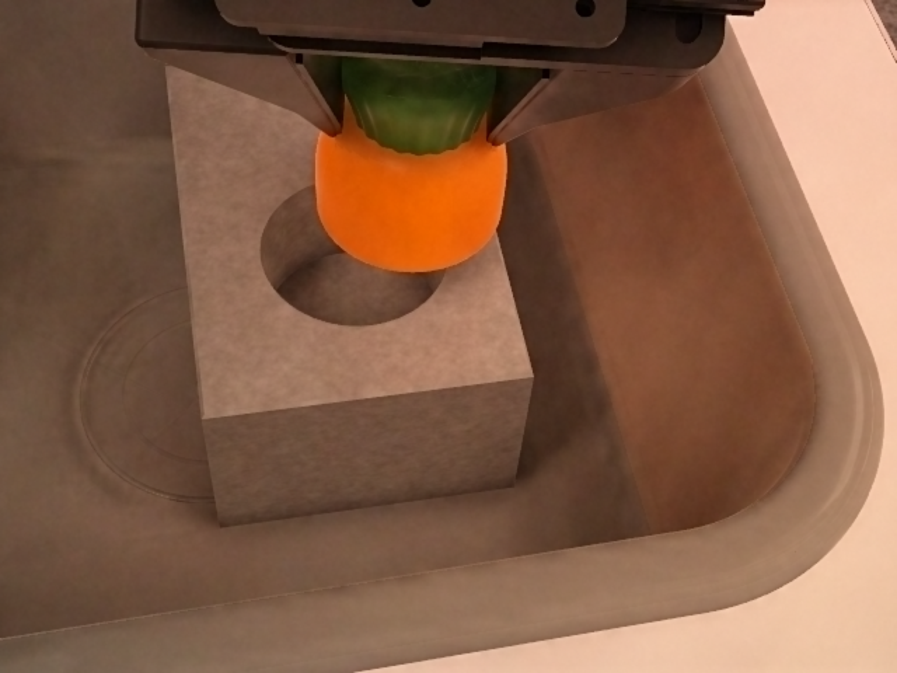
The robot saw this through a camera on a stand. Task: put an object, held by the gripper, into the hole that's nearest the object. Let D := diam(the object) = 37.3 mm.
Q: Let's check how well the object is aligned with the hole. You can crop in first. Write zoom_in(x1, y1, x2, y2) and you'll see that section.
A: zoom_in(130, 0, 600, 470)
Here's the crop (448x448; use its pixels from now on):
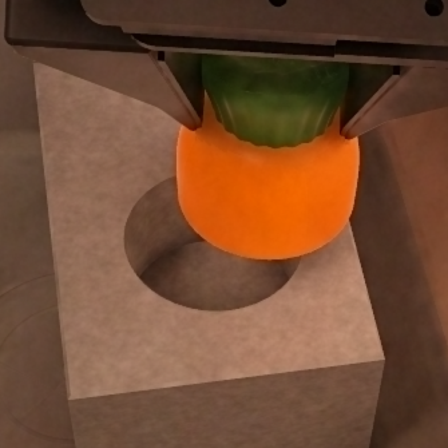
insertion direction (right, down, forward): [-0.05, 0.57, 0.82]
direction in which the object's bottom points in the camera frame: [-0.05, 0.64, 0.76]
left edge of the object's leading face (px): (177, 194)

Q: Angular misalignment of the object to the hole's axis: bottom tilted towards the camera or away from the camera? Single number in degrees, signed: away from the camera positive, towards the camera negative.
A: -5
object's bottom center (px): (266, 196)
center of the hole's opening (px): (214, 237)
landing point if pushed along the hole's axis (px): (265, 221)
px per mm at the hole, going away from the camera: 3.7
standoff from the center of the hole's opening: 8.4 mm
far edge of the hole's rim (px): (216, 168)

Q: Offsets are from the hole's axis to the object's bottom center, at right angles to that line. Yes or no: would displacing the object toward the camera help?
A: Yes

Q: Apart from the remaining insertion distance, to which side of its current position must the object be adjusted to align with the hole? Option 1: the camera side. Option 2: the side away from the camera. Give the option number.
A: 1

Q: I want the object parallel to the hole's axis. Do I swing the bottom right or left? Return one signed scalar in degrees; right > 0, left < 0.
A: 0
